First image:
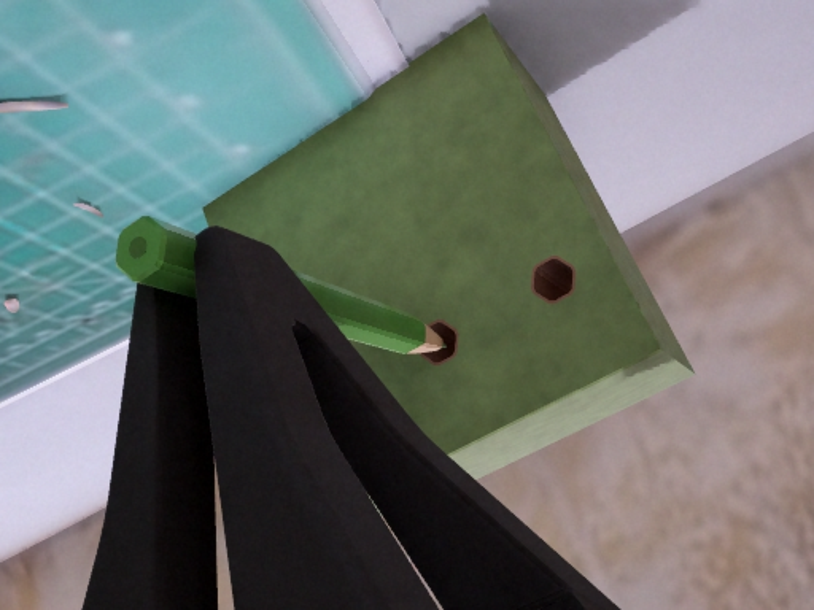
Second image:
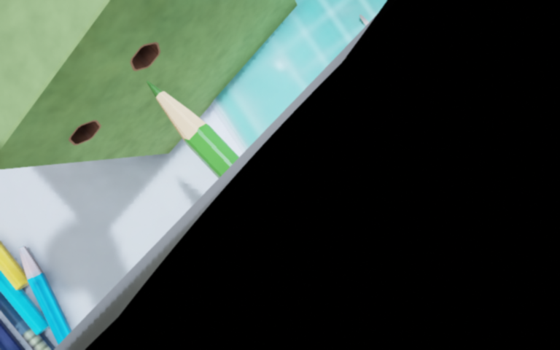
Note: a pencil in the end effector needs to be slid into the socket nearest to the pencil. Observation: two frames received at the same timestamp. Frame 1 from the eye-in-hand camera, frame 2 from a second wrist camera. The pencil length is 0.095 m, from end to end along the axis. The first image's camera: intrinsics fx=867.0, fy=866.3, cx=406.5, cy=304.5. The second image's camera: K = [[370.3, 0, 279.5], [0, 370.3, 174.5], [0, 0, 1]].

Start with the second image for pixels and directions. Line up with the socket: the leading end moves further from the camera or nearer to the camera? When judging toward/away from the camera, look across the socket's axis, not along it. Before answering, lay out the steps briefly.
The second image: leading end at (147, 81), socket at (145, 56)
The first image: leading end at (445, 346), socket at (438, 342)
Let g be the gap along the axis, d the offset away from the second image's camera, and s the offset to the right in the second image
s ≈ -4.4 mm
In the second image it looks 4.6 mm out along the axis: 0.87 g + 0.5 d + 0.01 s = 4.6
In the first image it looks 0.3 mm across the axis (down is positive): -0.89 d + 0.46 s = 0.3
Solving: g = 6.8 mm, d = -2.6 mm
Answer: further
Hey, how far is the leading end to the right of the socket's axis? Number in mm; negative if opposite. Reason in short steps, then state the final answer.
Leading end at (147, 81), socket at (145, 56)
Gap along the axis ≈ 6.9 mm
Pushed straight in, it lands at (130, 63)
Its miss has a component of 16.1 px to the left
Scale that way ≈ 3.66 px/mm
Offset = 16.1 / 3.66 = 4.4 mm
Answer: -4.4
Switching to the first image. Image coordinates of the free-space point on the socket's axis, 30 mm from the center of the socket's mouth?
(377, 322)
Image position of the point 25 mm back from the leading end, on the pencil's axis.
(395, 330)
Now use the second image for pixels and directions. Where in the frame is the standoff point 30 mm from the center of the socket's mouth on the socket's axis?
(219, 132)
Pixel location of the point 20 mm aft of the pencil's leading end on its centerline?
(197, 134)
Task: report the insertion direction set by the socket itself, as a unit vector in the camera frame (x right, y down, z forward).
[-0.70, -0.71, 0.07]
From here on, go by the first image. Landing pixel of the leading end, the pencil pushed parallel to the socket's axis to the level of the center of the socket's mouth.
(457, 350)
